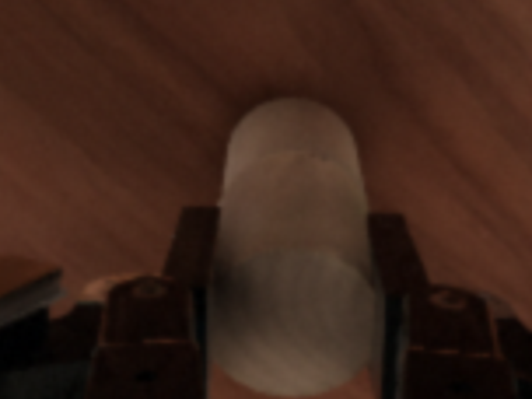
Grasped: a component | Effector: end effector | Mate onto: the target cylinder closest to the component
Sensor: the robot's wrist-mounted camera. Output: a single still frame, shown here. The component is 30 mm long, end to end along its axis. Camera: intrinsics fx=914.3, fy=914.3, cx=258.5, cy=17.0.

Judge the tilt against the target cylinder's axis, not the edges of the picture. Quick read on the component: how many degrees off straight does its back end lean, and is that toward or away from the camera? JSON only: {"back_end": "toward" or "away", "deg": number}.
{"back_end": "away", "deg": 3.4}

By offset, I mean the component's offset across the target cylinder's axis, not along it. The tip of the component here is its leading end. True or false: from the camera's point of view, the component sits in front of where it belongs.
True

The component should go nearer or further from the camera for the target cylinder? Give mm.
Further, 2.6 mm.

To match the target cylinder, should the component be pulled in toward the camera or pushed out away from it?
Pushed out
